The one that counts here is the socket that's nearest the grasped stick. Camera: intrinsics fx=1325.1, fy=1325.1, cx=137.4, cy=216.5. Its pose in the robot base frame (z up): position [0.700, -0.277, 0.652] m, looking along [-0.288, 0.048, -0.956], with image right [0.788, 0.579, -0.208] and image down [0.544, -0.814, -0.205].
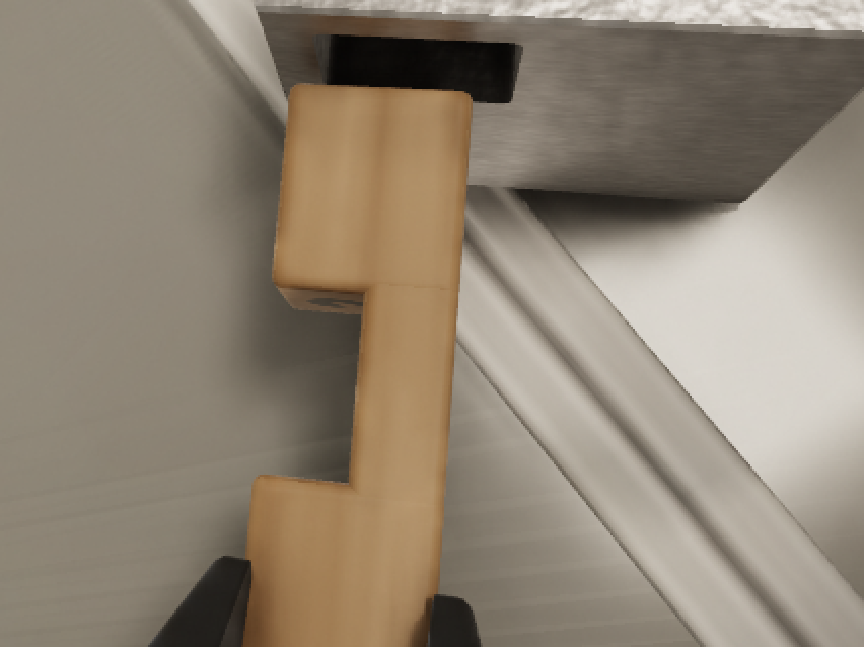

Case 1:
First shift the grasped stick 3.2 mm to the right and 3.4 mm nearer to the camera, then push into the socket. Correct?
Yes. It's already straight, so go ahead.

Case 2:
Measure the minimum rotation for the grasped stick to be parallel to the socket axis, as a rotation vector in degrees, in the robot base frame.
[0, 0, -1]

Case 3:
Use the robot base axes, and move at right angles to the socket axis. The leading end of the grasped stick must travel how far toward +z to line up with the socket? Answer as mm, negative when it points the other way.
3.3

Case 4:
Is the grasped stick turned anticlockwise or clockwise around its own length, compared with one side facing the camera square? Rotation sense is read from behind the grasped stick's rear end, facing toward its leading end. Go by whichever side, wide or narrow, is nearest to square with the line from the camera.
anticlockwise
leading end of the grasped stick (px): [382, 109]
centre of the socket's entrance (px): [416, 70]
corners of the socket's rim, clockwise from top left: [311, 33], [524, 43], [511, 104], [325, 93]
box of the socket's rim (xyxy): [311, 33, 524, 104]
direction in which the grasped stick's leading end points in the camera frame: [0.11, -0.98, 0.18]
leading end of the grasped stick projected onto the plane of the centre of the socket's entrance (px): [385, 78]
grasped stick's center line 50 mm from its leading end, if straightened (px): [339, 578]
